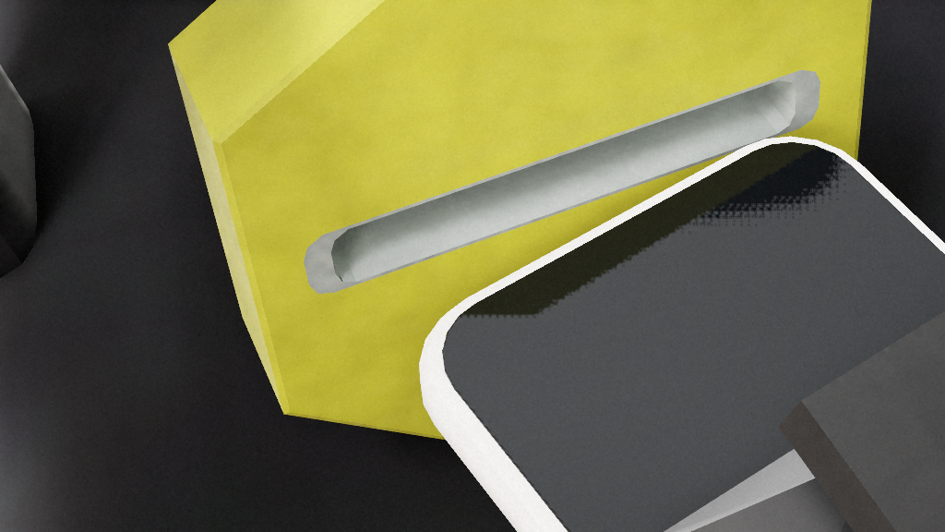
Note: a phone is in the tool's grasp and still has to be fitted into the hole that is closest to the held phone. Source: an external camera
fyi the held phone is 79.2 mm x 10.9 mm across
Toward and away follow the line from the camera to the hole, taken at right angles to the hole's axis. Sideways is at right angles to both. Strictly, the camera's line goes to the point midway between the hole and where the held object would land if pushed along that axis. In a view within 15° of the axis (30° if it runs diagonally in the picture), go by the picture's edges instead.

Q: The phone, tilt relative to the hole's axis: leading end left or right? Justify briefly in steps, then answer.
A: Leading end at (604, 234)
30 mm back along its center line: (727, 369)
If it were straight, that would be at (693, 369)
The difference has a component of 29.3 px right
At about 7.0 px/mm, that's 29.3 / 7.0 = 4.2 mm
Its back end leans asin(4.2 / 30) = 8° that way, so its leading end points left
Answer: left
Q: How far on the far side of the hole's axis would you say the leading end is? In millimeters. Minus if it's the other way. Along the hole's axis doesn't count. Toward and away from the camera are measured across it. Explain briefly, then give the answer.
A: Leading end at (604, 234), hole at (570, 179)
Gap along the axis ≈ 13.0 mm
Pushed straight in, it lands at (569, 181)
Its miss has a component of 0.8 px away from the camera
Scale that way ≈ 4.25 px/mm
Offset = 0.8 / 4.25 = 0.2 mm
Answer: 0.2
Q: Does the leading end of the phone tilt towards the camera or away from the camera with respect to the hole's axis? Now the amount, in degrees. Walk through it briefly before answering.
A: If it were straight, the phone would be seen about 50° from end-on
It's seen about 62° from end-on
Its back end leans 62 - 50 = 12° away from the camera, so its leading end points towards the camera
Answer: towards, 12°
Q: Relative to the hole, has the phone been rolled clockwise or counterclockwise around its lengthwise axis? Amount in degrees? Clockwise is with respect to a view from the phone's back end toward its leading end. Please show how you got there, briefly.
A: Across its leading end, its midline runs from (427, 331) to (768, 144)
Matched to the hole, that would run from (427, 333) to (768, 141)
So it's rolled about 1° clockwise
Answer: clockwise, 1°
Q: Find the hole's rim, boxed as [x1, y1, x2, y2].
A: [335, 85, 795, 276]
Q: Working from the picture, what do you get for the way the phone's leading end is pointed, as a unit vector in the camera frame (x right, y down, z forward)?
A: [-0.56, -0.66, 0.51]
